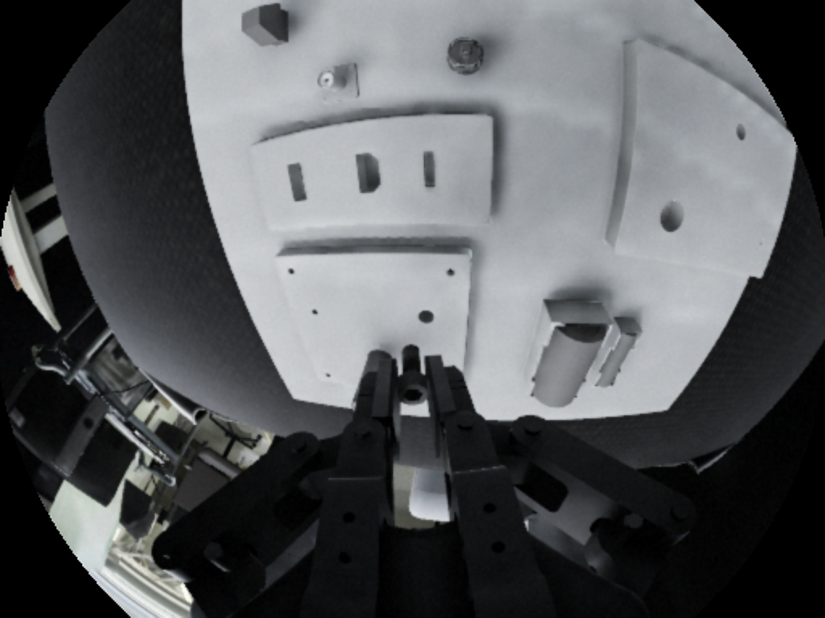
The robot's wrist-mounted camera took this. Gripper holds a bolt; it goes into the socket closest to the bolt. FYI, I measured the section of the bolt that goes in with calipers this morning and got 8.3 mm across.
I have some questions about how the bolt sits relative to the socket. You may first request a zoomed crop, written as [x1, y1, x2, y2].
[340, 250, 510, 420]
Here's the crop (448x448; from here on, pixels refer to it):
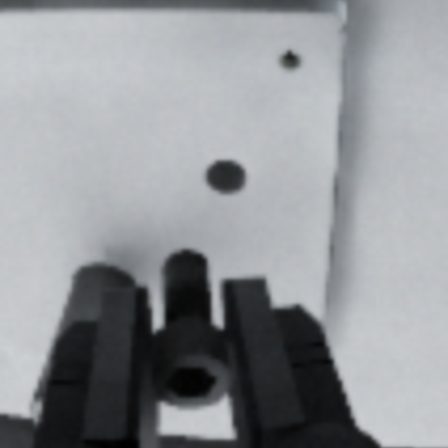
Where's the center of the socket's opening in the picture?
(226, 177)
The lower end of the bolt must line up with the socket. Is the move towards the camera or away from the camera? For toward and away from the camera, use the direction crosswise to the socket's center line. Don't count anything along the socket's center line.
Away
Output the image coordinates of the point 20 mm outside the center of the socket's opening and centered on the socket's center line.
(214, 241)
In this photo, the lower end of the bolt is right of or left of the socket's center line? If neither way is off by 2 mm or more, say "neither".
Left
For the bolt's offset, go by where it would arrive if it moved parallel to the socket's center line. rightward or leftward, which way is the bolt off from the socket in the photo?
leftward
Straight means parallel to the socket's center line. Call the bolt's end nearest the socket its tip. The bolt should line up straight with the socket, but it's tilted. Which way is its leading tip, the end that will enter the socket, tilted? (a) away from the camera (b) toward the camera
a
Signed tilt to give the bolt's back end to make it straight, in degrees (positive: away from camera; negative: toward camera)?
+8°
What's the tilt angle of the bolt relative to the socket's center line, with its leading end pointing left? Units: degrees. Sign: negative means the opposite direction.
10
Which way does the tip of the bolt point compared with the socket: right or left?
Left
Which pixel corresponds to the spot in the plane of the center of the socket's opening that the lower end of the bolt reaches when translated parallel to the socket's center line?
(207, 160)
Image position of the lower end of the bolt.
(185, 266)
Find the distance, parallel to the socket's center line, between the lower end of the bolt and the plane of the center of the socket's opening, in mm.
31 mm
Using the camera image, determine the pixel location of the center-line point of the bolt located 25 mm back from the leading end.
(190, 367)
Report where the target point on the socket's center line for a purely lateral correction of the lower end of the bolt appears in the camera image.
(207, 283)
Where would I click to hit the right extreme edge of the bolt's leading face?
(208, 268)
